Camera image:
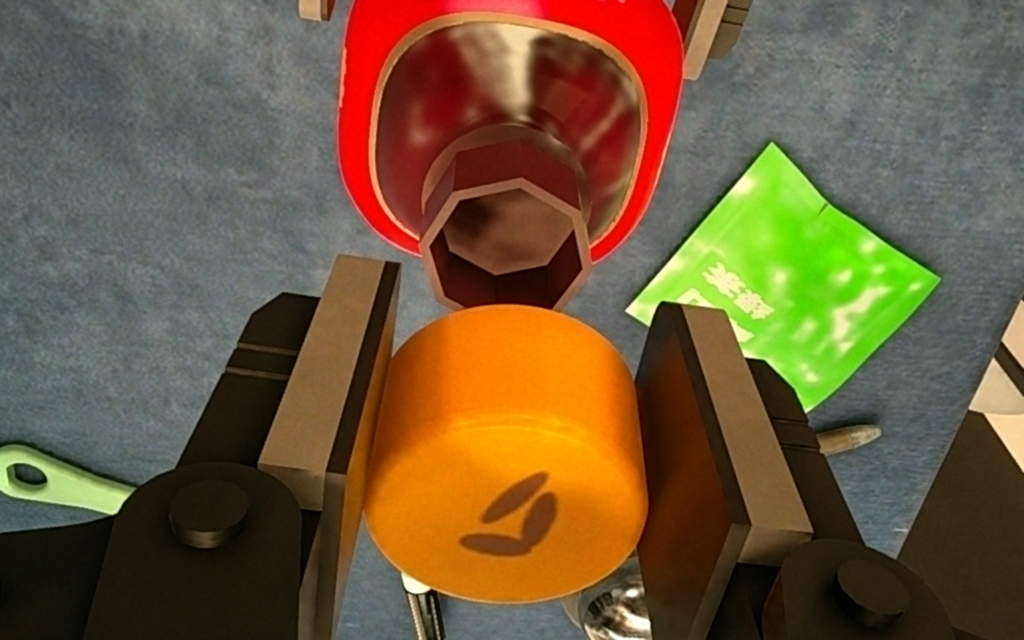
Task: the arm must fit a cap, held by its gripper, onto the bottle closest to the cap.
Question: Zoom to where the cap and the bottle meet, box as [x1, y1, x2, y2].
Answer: [240, 70, 790, 620]
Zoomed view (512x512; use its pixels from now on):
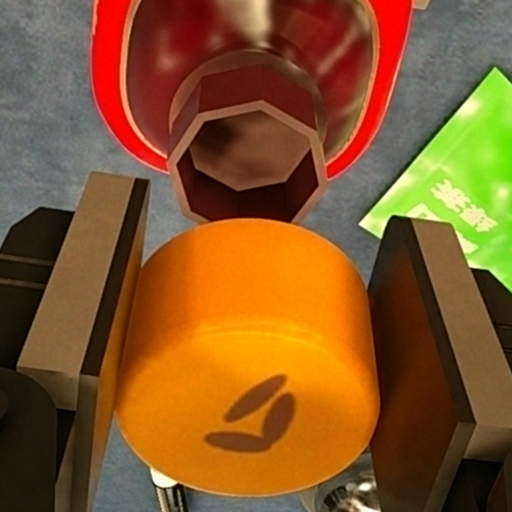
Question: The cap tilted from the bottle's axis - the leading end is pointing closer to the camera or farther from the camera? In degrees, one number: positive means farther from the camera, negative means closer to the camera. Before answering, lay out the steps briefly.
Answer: Leading end at (249, 311)
10 mm back along its center line: (248, 369)
If it were straight, that would be at (249, 364)
The difference has a component of 5.4 px farther from the camera
At about 6.38 px/mm, that's 5.4 / 6.38 = 0.8 mm
Its rear end leans asin(0.8 / 10) = 5° that way, so its leading end points closer to the camera
So: -5
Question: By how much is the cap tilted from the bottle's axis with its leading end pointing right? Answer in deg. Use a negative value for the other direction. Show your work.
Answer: Leading end at (249, 311)
10 mm back along its center line: (248, 369)
If it were straight, that would be at (249, 364)
The difference has a component of 1.1 px left
At about 8.45 px/mm, that's 1.1 / 8.45 = 0.1 mm
Its rear end leans asin(0.1 / 10) = 1° that way, so its leading end points right
So: 1
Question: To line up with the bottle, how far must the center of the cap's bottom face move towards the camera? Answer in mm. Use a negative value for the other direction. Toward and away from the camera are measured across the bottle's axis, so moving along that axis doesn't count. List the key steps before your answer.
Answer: Leading end at (249, 311), bottle at (248, 175)
Gap along the axis ≈ 28.5 mm
Pushed straight on, it lands at (249, 197)
Its miss has a component of 22.7 px farther from the camera
Scale that way ≈ 5.64 px/mm
Offset = 22.7 / 5.64 = 4.0 mm
So: 4.0
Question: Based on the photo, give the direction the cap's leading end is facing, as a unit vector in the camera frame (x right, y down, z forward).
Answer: [0.01, -0.61, 0.79]
